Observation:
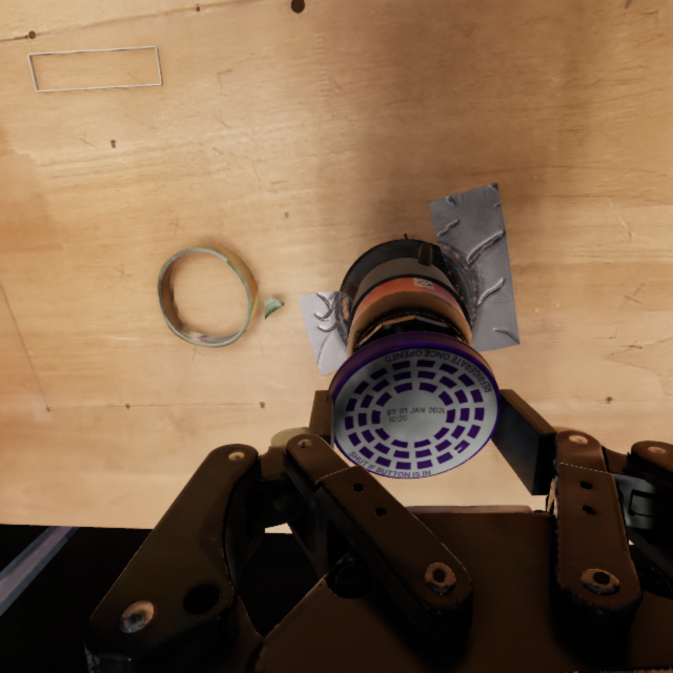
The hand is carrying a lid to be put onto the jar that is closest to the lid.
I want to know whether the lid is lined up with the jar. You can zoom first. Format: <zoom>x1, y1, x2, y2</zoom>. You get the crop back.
<zoom>250, 280, 530, 560</zoom>
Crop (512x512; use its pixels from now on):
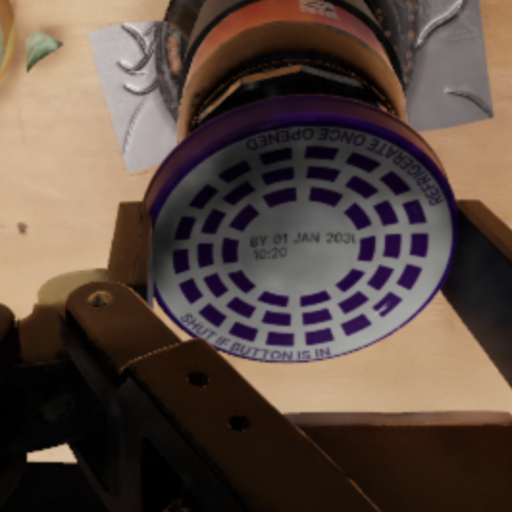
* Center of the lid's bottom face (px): (293, 228)
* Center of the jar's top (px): (295, 178)
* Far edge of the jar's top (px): (304, 275)
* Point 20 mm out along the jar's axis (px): (298, 212)
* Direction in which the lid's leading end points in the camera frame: [0.00, -0.49, 0.87]
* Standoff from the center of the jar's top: 0.041 m
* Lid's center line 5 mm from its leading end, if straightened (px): (294, 240)
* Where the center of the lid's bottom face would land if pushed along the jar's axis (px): (286, 155)

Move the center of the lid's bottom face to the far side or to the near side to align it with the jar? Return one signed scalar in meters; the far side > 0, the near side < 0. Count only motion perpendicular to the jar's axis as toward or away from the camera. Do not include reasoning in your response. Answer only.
+0.007

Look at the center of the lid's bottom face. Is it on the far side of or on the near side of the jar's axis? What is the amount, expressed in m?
Near side, 0.007 m

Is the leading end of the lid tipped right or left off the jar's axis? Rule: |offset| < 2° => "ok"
Left

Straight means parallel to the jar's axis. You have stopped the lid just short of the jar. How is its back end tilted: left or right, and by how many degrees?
Right, 6°

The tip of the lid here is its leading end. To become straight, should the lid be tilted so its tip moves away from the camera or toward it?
It should be tilted so its tip moves away from the camera.

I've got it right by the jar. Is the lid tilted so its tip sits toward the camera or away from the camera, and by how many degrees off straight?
Tip toward the camera, 11°
